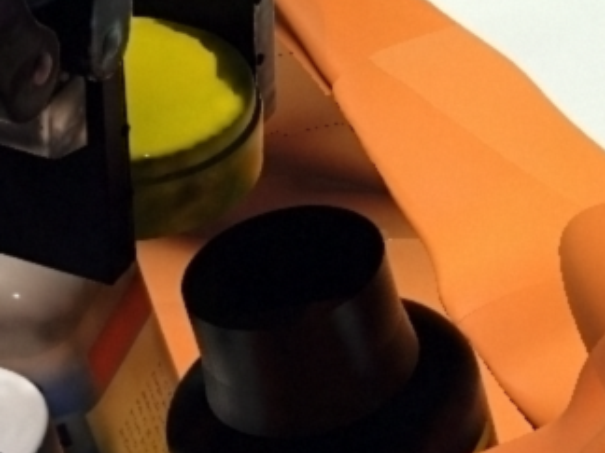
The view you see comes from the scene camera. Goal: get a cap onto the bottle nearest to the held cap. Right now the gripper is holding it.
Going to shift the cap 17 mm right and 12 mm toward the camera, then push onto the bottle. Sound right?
Not yet. Swing the cap's back end 10° left and 3° away from the camera, pivoting on its bottom. Then make that move, and guide it straight on.
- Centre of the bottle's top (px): (282, 266)
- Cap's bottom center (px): (129, 163)
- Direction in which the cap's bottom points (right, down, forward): [0.00, 0.81, 0.58]
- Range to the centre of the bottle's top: 59.4 cm

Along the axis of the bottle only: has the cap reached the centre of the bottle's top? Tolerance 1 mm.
No
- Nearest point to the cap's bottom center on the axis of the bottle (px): (254, 172)
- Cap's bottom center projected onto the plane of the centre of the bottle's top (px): (159, 257)
